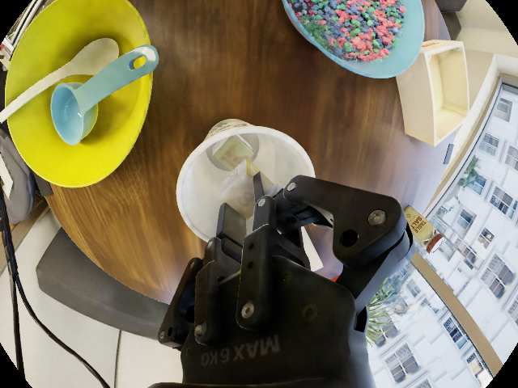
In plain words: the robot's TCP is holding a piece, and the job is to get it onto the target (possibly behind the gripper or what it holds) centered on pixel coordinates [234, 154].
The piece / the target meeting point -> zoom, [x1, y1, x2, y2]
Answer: [180, 110, 310, 240]
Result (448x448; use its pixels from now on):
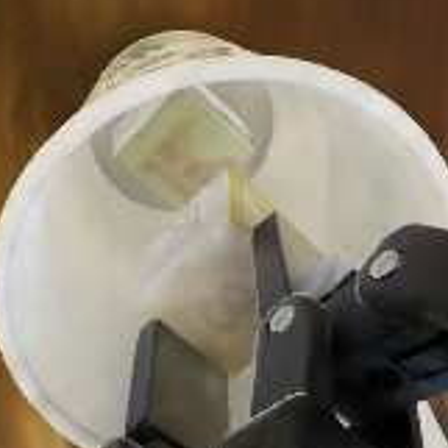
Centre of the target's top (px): (187, 154)
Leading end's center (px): (229, 241)
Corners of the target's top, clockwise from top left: (185, 80), (262, 149), (189, 223), (110, 160)
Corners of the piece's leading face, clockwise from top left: (144, 242), (229, 162), (313, 241), (229, 312)
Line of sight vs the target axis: 20°
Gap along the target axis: 32.9 mm
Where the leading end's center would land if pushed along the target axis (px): (210, 190)

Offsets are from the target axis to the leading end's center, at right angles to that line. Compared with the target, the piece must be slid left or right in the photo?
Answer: Left

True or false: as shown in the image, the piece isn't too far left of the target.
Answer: True

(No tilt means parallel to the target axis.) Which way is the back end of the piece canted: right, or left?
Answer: It's canted left.

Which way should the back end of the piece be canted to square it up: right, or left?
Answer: It should be canted right.

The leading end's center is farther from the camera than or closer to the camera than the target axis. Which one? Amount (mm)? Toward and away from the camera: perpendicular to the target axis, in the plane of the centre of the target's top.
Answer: 12.7 mm farther

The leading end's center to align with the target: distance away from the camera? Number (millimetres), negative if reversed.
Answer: -12.7
